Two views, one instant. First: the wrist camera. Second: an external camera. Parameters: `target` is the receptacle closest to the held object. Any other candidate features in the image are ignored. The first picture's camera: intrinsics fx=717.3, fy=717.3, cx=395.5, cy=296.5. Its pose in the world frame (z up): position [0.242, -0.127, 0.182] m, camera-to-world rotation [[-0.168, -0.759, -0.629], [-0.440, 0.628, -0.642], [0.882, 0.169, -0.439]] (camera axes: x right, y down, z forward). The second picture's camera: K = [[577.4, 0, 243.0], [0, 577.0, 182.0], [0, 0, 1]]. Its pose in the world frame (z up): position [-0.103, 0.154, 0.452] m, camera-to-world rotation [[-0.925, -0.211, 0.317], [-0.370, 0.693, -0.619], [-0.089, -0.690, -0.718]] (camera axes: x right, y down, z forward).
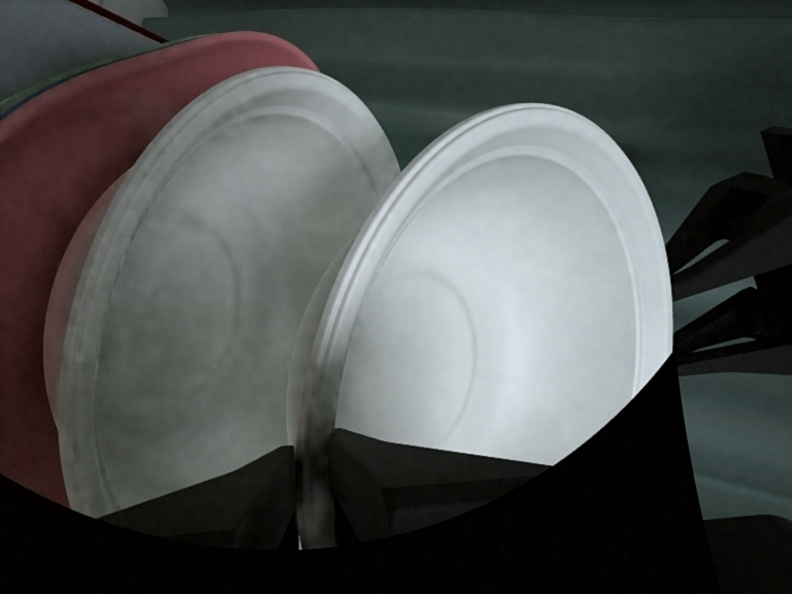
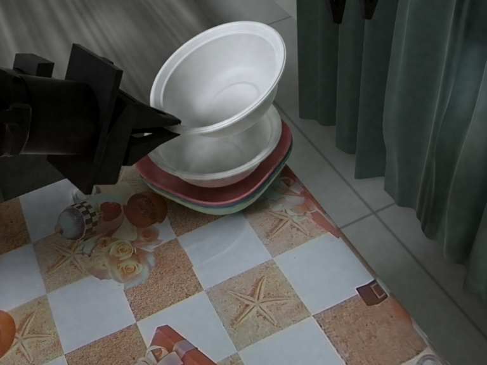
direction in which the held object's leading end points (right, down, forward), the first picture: [-0.70, -0.12, 0.70]
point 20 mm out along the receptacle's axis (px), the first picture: (365, 361)
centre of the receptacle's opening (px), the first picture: (298, 345)
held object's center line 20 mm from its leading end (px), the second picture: (224, 90)
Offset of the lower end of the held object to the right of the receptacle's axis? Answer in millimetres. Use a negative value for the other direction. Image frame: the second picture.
24
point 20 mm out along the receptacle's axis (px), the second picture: (209, 112)
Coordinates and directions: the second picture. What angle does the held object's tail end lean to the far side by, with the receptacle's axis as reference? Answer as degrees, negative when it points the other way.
-4.7
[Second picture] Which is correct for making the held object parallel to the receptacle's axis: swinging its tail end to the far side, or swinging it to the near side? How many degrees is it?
far side, 4.7 deg
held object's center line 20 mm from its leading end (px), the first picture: (463, 383)
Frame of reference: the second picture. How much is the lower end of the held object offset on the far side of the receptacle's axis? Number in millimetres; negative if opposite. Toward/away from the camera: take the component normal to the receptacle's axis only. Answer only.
5
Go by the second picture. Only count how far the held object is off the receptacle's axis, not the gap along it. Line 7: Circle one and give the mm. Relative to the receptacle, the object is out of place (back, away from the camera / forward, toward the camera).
Back, away from the camera, 5 mm
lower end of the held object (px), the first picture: (408, 368)
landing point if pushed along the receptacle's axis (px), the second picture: (235, 120)
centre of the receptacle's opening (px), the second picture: (212, 127)
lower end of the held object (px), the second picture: (232, 104)
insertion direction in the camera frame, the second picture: [0.09, 0.69, 0.72]
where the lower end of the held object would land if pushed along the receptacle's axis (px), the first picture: (343, 353)
